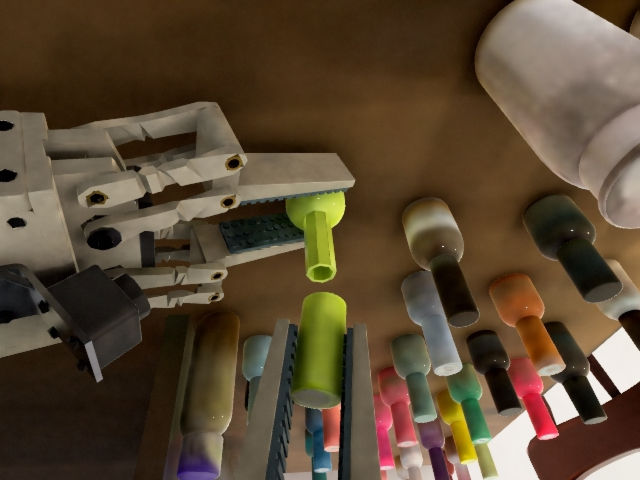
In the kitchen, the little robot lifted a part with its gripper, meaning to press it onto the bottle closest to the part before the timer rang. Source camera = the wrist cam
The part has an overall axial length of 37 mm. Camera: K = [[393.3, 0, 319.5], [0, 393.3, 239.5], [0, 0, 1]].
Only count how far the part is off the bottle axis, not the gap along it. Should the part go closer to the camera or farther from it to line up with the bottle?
Farther
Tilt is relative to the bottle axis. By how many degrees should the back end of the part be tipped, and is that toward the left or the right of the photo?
9°, toward the right.
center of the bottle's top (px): (321, 273)
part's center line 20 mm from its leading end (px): (320, 351)
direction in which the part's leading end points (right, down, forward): [0.08, -0.71, 0.70]
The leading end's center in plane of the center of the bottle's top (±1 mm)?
no
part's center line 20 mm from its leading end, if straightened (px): (329, 351)
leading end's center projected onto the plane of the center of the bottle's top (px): (321, 268)
